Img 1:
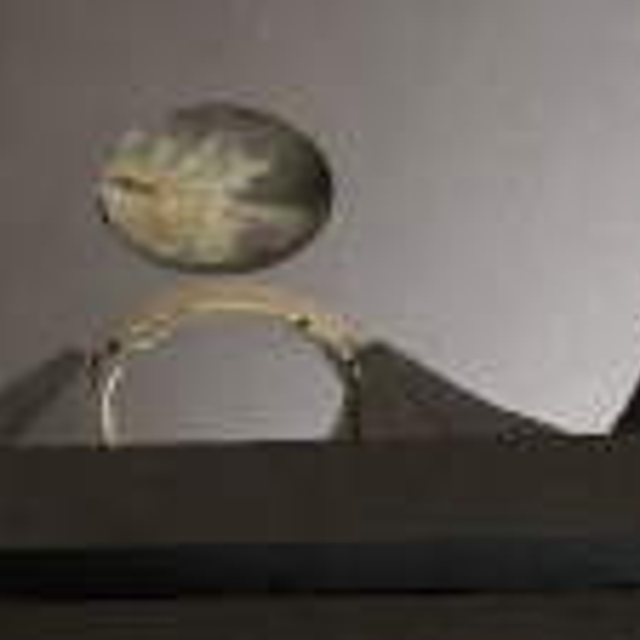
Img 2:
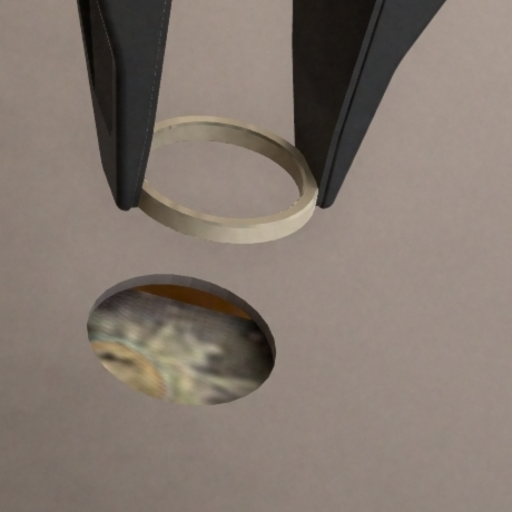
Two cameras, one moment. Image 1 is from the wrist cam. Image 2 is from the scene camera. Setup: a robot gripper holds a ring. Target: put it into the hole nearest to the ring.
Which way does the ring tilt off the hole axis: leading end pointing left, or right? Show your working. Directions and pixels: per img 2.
Leading end at (218, 187)
10 mm back along its center line: (229, 133)
If it were straight, that would be at (230, 137)
The difference has a component of 2.6 px left
At about 6.56 px/mm, that's 2.6 / 6.56 = 0.4 mm
Its back end leans asin(0.4 / 10) = 2° that way, so its leading end points right
Answer: right
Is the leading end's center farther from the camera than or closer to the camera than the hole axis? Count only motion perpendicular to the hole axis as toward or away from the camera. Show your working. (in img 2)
Img 2: leading end at (218, 187), hole at (181, 338)
Img 1: leading end at (226, 389), hole at (215, 194)
Let g be the gap along the axis, d the offset away from img 2's camera, and s the offset to the right in img 2
s ≈ -0.3 mm
In img 2 it looks 24.0 mm out along the axis: 0.75 g + 0.66 d = 24.0
In img 1 it looks 19.8 mm out along the axis: 0.74 g - 0.63 d + 0.25 s = 19.8
Solving: g = 29.4 mm, d = 3.0 mm
Answer: farther
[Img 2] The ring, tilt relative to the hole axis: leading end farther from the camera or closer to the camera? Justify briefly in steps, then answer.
Leading end at (218, 187)
10 mm back along its center line: (229, 133)
If it were straight, that would be at (230, 137)
The difference has a component of 4.2 px farther from the camera
At about 4.06 px/mm, that's 4.2 / 4.06 = 1.0 mm
Its back end leans asin(1.0 / 10) = 6° that way, so its leading end points closer to the camera
Answer: closer
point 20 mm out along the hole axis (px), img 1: (217, 330)
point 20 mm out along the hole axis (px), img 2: (205, 244)
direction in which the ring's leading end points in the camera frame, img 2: [-0.14, 0.80, 0.59]
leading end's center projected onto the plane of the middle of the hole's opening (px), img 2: (182, 327)
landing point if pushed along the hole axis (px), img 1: (220, 178)
